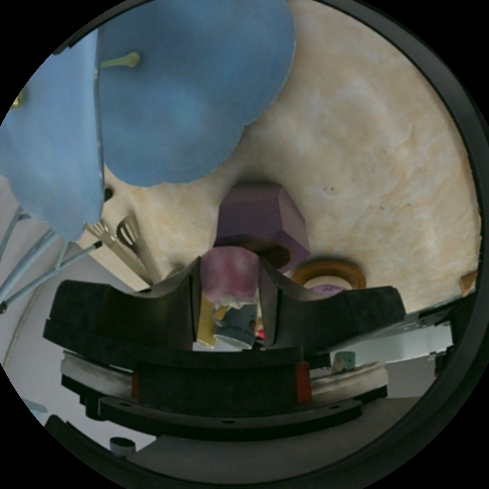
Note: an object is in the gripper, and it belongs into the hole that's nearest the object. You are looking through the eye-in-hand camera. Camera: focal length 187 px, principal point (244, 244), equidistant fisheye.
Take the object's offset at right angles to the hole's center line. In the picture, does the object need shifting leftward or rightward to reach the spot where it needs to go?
It needs shifting rightward.
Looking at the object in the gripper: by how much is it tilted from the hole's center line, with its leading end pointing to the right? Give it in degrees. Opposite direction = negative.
-1
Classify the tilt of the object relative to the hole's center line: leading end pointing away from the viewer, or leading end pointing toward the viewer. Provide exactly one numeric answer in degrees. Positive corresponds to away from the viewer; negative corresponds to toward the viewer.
6
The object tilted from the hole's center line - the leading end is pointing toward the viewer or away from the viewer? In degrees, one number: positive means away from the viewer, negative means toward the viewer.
6
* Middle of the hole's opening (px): (257, 259)
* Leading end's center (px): (229, 263)
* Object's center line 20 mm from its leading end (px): (229, 284)
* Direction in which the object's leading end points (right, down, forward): [-0.02, -0.80, 0.59]
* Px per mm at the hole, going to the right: 1.1
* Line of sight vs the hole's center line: 64°
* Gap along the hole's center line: 4 mm
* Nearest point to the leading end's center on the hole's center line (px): (257, 263)
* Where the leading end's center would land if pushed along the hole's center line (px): (230, 259)
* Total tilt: 6°
